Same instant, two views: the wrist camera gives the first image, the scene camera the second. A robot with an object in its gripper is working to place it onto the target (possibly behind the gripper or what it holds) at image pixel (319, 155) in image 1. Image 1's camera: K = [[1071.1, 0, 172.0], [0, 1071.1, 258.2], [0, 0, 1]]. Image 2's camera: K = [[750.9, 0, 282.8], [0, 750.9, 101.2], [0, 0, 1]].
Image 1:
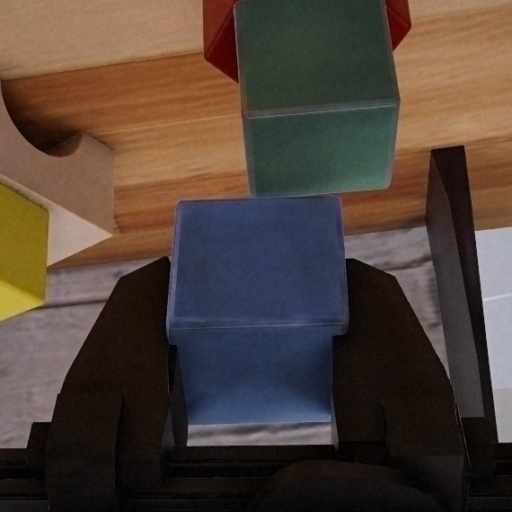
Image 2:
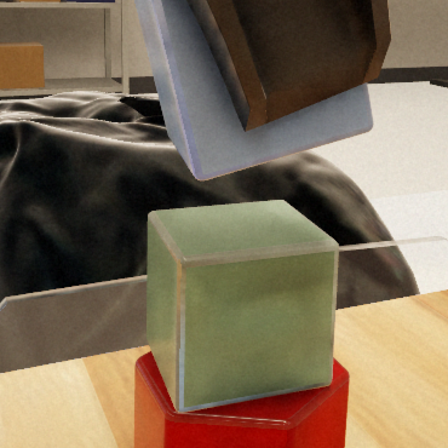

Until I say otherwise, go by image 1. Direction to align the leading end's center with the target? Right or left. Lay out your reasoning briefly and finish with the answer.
Leading end at [256, 250], target at [319, 155]
Gap along the axis ≈ 19.7 mm
Pushed straight on, it lands at [250, 162]
Its miss has a component of 69.9 px left
Scale that way ≈ 5.19 px/mm
Offset = 69.9 / 5.19 = 13.5 mm
So: right

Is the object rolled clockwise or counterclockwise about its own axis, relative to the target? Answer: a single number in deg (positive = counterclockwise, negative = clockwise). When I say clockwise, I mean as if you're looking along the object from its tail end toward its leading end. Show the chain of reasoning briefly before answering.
Across its leading end, its midline runs from [178, 253] to [335, 248]
Matched to the target, that would run from [178, 256] to [335, 245]
So it's rolled about 3° clockwise
So: -3

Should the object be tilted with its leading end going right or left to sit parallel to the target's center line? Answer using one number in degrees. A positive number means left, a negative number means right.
-1

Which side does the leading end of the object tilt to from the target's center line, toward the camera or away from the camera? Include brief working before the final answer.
If it were straight, the object would be seen about 61° from end-on
It's seen about 47° from end-on
Its tail end leans 61 - 47 = 14° toward the camera, so its leading end points away from the camera
So: away
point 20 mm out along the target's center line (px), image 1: [329, 245]
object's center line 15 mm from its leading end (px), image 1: [261, 312]
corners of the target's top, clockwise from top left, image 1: [241, 115], [403, 103], [389, 191], [246, 201]
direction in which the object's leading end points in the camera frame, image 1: [0.00, -0.73, 0.68]
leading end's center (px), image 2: [265, 137]
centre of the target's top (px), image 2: [238, 224]
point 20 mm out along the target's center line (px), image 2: [239, 121]
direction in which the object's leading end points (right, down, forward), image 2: [0.21, 0.95, 0.23]
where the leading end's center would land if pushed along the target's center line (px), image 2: [262, 248]

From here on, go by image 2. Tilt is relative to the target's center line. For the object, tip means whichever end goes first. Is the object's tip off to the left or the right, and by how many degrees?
The right, 13°

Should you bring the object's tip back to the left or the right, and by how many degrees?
The left, 13°
